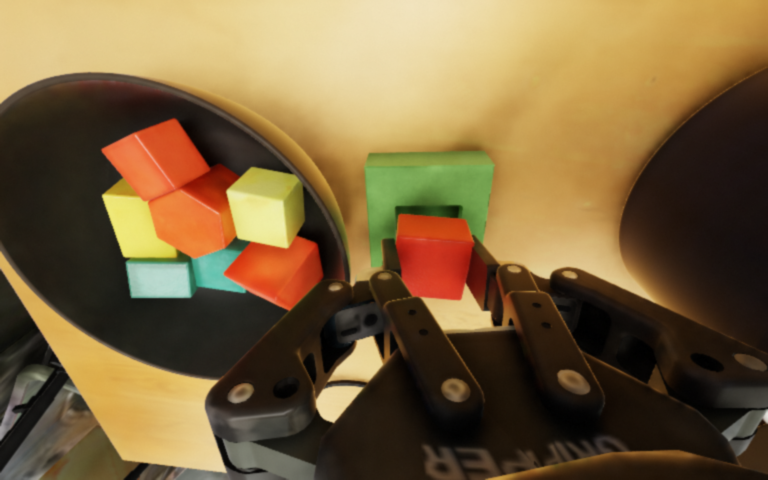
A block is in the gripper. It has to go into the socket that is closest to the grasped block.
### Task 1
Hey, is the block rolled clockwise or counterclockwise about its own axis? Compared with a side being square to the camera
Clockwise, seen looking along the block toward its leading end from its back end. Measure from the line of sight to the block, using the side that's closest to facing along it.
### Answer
clockwise
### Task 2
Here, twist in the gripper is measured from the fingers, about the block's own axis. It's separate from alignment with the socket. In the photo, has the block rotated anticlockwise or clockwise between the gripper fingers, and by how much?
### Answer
It has rotated 5° clockwise between the fingers.
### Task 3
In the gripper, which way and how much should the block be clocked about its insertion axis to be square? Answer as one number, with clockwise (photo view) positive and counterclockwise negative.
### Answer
-5°
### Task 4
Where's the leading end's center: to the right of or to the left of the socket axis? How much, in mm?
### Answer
0.2 mm left
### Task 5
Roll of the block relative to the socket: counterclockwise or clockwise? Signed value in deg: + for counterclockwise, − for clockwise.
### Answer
-5
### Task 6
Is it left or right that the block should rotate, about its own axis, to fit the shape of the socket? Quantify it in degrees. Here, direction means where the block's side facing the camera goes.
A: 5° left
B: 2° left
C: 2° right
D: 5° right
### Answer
A
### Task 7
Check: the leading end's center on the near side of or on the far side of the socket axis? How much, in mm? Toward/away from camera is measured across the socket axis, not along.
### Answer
1.5 mm to the far side
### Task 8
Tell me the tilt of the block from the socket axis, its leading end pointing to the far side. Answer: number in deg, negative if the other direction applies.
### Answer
2
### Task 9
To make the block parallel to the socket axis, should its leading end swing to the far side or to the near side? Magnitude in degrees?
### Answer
2° to the near side
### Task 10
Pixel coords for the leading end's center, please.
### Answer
[428, 244]
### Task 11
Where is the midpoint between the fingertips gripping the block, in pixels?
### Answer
[428, 252]
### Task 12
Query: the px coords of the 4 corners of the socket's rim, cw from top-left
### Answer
[394, 205], [463, 205], [457, 260], [395, 259]
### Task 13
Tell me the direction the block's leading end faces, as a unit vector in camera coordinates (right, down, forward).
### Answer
[0.07, -0.49, 0.87]
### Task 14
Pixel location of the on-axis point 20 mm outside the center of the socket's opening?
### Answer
[429, 253]
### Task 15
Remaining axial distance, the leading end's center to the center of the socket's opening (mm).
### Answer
8.6 mm
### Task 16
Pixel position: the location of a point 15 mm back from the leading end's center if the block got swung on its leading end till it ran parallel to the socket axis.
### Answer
[429, 259]
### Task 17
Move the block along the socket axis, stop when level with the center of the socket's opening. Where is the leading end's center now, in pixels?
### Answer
[427, 236]
